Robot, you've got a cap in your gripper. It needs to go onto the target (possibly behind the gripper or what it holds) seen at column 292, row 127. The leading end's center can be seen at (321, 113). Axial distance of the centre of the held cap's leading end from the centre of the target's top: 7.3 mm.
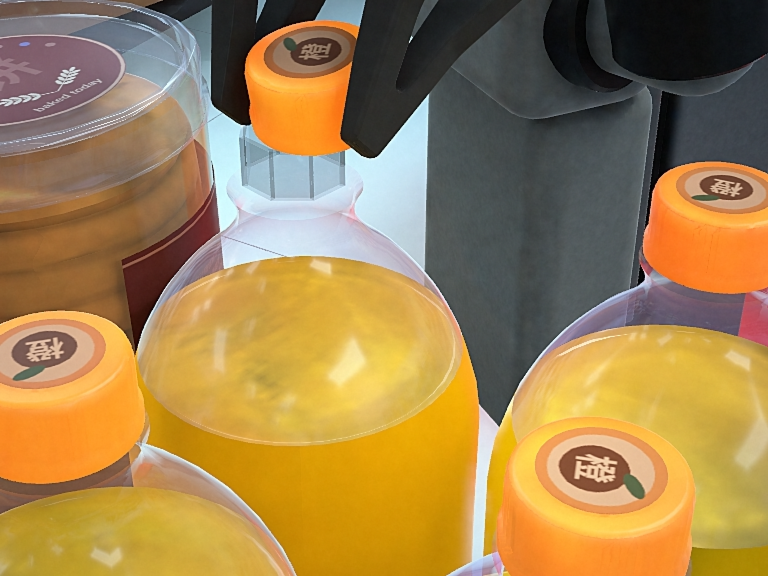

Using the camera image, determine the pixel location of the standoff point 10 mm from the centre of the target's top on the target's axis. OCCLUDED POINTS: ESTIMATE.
(291, 88)
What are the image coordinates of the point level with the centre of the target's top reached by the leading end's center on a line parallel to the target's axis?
(321, 142)
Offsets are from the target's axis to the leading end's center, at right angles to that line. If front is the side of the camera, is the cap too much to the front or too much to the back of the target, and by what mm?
Too much to the front, 8.1 mm.
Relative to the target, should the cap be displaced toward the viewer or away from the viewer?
Away from the viewer
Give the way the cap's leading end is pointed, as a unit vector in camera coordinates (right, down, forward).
[0.10, 0.74, 0.67]
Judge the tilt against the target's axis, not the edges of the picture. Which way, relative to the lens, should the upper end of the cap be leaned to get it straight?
Away from the lens
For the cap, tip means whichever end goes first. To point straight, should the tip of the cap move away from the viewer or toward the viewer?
toward
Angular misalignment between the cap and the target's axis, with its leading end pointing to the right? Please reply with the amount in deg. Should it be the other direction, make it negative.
6.4
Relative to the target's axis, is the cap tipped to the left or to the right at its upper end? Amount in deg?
Left, 6.4°
